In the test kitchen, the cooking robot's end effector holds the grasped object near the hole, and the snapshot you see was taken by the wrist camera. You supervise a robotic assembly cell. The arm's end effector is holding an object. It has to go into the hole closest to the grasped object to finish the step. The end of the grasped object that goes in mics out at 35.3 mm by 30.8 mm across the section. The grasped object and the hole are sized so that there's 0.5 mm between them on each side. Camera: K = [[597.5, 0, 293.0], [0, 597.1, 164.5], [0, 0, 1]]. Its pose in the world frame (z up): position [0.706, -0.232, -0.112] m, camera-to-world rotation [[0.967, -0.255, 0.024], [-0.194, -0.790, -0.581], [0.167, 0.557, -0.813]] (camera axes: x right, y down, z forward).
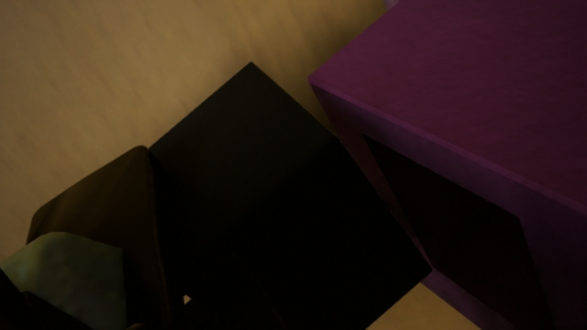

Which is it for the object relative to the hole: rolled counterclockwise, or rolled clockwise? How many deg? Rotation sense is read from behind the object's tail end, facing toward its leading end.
Clockwise, 1°
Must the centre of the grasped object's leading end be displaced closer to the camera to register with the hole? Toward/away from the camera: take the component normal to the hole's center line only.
Yes
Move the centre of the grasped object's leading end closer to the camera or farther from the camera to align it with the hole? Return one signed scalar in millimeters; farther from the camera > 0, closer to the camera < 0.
-2.6
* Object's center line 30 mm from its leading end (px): (206, 283)
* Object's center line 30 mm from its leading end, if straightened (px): (203, 285)
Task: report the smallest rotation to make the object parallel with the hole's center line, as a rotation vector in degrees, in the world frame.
[-4, 6, -5]
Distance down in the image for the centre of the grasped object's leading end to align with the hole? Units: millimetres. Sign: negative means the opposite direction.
22.7
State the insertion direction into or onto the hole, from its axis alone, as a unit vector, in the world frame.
[0.89, 0.25, -0.38]
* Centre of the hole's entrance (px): (463, 246)
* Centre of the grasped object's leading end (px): (343, 164)
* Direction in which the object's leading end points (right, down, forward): [0.75, -0.66, 0.03]
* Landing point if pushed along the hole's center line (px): (362, 147)
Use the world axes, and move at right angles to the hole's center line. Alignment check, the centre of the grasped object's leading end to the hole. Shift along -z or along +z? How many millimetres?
+z, 16.5 mm
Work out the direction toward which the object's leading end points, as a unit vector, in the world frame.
[0.90, 0.35, -0.27]
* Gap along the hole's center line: 4.5 mm
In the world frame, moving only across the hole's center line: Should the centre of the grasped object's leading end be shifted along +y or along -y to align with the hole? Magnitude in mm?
-y, 11.8 mm
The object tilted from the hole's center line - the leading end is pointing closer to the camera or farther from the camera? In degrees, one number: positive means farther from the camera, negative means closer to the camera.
-9
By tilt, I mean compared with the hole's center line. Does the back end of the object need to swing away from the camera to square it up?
No
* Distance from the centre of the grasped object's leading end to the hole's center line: 22.8 mm
